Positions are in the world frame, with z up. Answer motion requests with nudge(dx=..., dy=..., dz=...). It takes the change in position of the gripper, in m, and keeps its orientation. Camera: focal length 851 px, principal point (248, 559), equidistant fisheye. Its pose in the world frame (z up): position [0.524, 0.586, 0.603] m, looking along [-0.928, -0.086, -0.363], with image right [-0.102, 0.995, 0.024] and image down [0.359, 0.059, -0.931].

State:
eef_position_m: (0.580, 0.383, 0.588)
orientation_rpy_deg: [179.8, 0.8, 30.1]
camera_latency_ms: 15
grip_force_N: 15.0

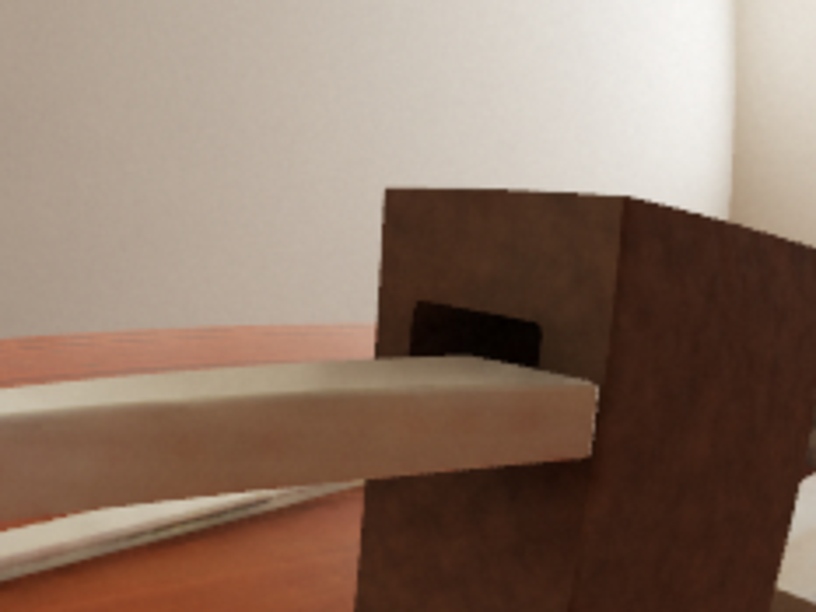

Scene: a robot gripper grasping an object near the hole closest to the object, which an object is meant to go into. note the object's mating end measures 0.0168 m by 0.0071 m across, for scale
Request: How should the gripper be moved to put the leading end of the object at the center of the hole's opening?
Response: nudge(dx=-0.008, dy=-0.005, dz=0.003)
